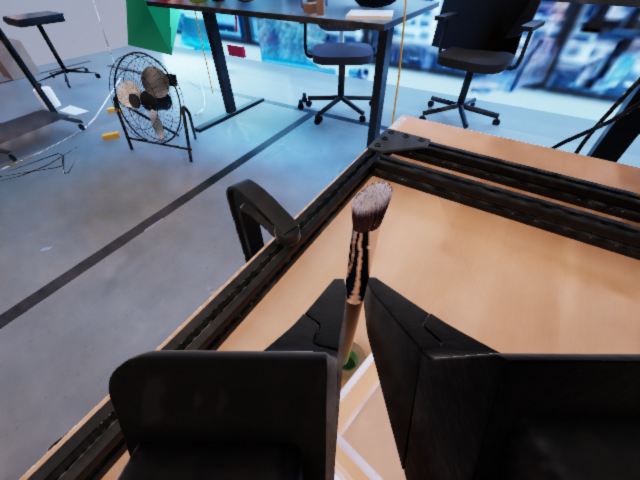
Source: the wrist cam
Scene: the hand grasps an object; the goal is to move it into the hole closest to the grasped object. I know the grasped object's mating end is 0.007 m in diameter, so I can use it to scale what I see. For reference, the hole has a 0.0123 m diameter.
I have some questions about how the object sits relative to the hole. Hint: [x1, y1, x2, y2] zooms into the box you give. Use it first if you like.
[300, 290, 400, 390]
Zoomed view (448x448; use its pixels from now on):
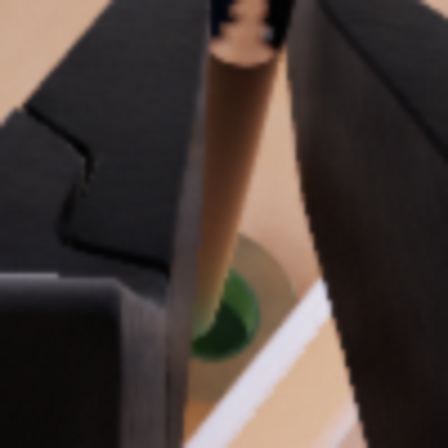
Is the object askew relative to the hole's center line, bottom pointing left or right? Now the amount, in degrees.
Left, 2°
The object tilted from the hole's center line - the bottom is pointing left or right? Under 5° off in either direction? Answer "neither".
neither
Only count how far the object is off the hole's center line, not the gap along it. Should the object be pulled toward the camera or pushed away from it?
pushed
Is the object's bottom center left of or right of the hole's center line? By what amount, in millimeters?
Left, 2.7 mm
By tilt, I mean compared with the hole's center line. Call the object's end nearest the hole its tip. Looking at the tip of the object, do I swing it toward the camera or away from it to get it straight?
Toward
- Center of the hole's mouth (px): (209,310)
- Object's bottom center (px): (189,315)
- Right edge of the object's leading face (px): (213,319)
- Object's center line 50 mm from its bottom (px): (215,177)
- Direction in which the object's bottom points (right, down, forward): [0.00, 0.62, 0.78]
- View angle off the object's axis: 16°
